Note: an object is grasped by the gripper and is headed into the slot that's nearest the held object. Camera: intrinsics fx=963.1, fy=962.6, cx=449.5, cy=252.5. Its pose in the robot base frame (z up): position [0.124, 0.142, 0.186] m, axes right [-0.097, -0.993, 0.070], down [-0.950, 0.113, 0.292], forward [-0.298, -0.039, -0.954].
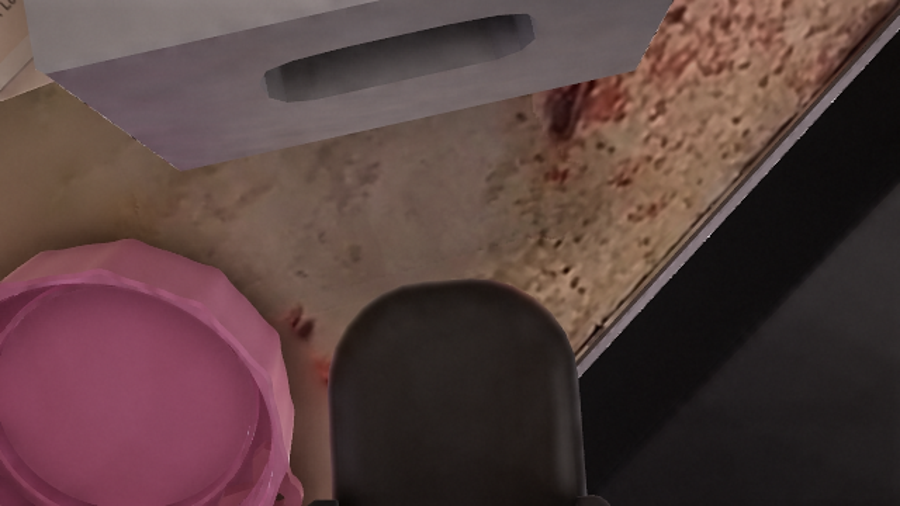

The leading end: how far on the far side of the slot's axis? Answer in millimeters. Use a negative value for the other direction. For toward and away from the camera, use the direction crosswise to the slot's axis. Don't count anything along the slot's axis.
9.6
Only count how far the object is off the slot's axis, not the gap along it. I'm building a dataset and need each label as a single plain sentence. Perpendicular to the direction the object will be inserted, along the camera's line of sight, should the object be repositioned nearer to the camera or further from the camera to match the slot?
It should be repositioned nearer to the camera.
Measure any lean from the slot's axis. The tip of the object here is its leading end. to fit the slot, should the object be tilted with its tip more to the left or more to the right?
left
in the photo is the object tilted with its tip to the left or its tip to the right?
right
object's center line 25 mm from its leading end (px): [459, 498]
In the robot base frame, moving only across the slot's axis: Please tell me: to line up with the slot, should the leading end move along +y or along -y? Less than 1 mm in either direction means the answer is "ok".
ok
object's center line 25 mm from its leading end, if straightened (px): [494, 494]
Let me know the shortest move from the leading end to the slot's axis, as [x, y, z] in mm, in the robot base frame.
[4.1, 0.1, 8.7]
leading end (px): [446, 281]
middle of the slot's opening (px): [400, 59]
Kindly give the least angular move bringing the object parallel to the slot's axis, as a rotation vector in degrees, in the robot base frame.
[4, 1, 8]
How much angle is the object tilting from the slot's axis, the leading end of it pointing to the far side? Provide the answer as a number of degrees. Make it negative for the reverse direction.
-0.7
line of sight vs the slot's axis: 70.9°
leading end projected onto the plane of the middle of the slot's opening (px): [403, 86]
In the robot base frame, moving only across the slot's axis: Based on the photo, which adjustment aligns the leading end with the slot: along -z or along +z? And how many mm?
+z, 8.7 mm
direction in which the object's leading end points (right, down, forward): [-0.06, -0.99, 0.12]
